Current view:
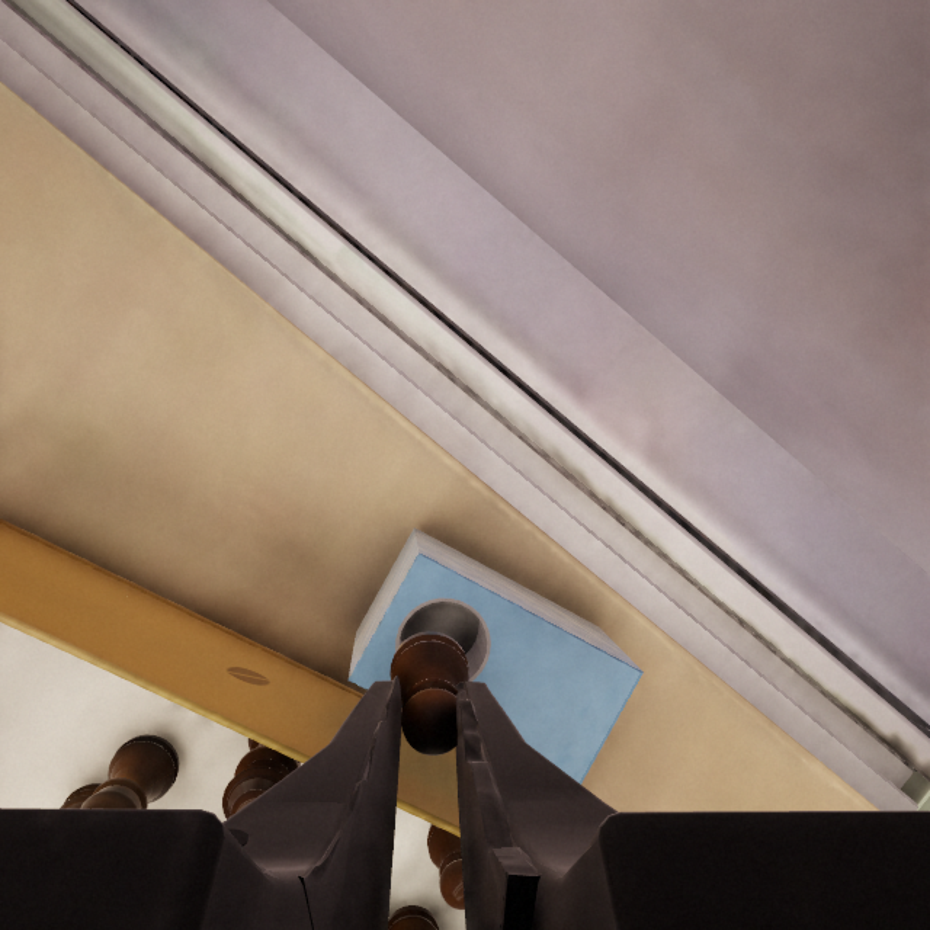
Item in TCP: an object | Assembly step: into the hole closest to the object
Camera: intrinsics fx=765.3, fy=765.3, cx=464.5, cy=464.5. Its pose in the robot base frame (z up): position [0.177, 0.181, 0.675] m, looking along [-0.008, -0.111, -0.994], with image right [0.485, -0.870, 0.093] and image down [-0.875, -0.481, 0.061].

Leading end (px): (429, 664)
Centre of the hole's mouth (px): (443, 645)
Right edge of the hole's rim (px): (486, 636)
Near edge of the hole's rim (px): (435, 602)
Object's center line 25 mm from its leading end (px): (434, 725)
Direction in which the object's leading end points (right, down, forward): [-0.08, -0.18, 0.98]
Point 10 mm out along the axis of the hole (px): (446, 658)
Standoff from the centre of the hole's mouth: 17.5 mm
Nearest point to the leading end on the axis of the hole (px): (448, 669)
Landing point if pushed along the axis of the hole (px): (425, 640)

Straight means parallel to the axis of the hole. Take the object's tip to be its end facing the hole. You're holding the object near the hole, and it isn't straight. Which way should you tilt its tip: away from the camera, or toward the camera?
away

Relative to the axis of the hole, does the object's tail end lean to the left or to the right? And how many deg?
Left, 2°

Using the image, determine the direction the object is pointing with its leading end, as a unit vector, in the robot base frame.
[0.11, 0.05, -0.99]

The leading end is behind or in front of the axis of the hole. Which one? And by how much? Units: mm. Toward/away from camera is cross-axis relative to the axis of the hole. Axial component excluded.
In front, 1.9 mm

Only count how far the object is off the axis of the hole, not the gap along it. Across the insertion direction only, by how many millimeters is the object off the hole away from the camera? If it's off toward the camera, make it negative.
-1.9 mm

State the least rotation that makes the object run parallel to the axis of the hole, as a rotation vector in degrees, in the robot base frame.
[-3, 6, 0]

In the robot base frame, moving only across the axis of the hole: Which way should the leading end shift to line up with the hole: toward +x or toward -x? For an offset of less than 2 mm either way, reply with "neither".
neither

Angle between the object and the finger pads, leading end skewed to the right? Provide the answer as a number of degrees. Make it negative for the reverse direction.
-3
